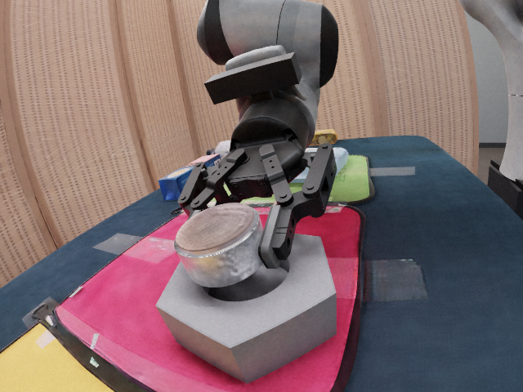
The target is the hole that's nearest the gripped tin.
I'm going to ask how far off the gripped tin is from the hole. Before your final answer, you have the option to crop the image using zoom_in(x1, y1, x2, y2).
zoom_in(120, 140, 330, 350)
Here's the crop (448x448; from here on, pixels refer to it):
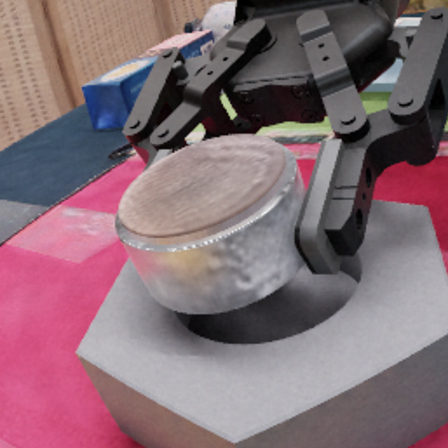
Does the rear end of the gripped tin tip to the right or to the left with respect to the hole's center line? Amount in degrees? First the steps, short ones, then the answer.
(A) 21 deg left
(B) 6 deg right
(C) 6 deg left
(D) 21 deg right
Leading end at [229, 249]
20 mm back along its center line: [208, 200]
If it were straight, that would be at [214, 196]
The difference has a component of 7.2 px to the left
At about 3.28 px/mm, that's 7.2 / 3.28 = 2.2 mm
Its rear end leans asin(2.2 / 20) = 6° that way, so its leading end points to the right
Final answer: C
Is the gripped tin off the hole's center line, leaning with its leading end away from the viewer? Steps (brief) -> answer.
If it were straight, the gripped tin would be seen about 59° from end-on
It's seen about 55° from end-on
Its rear end leans 59 - 55 = 4° toward the viewer, so its leading end points away from the viewer
Final answer: yes
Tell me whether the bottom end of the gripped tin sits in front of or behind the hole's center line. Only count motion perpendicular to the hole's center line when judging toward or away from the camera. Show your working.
Leading end at [229, 249], hole at [265, 277]
Gap along the axis ≈ 11.7 mm
Pushed straight in, it lands at [238, 278]
Its miss has a component of 6.3 px away from the viewer
Scale that way ≈ 1.71 px/mm
Offset = 6.3 / 1.71 = 3.7 mm
Final answer: behind
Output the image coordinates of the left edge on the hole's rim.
[172, 302]
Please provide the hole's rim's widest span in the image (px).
193
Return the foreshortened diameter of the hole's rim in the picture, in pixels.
111
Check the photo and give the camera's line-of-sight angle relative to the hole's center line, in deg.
55
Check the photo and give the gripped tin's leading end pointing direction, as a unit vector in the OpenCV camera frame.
[0.27, 0.87, 0.41]
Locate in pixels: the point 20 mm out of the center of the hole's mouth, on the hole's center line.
[251, 226]
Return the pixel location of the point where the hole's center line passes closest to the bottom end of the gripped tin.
[257, 248]
